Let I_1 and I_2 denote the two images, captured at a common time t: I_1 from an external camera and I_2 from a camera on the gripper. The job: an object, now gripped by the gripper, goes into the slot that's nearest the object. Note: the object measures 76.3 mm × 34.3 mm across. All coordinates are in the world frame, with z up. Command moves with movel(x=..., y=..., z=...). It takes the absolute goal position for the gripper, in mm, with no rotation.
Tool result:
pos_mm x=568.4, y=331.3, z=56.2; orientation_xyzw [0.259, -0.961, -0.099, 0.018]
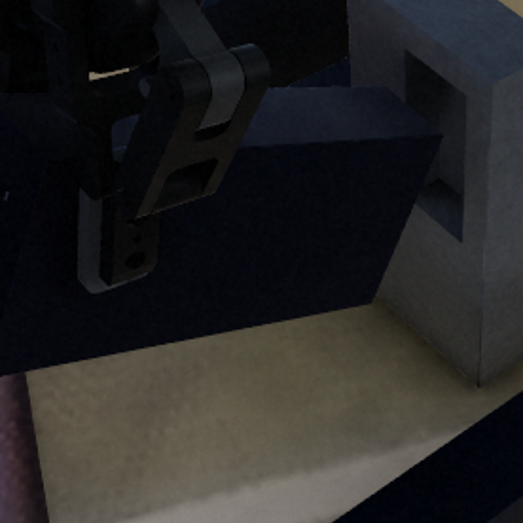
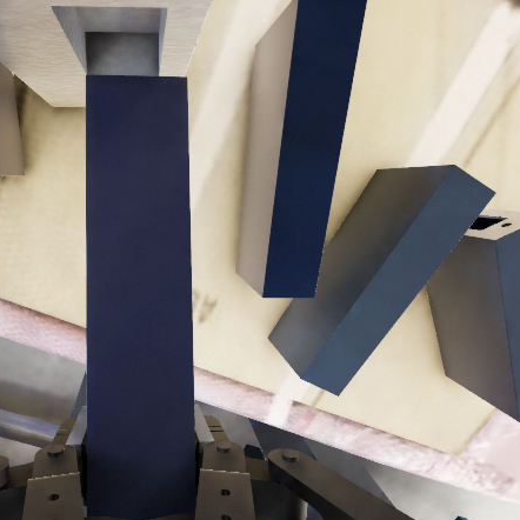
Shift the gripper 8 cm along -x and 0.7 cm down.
movel(x=488.4, y=331.3, z=49.2)
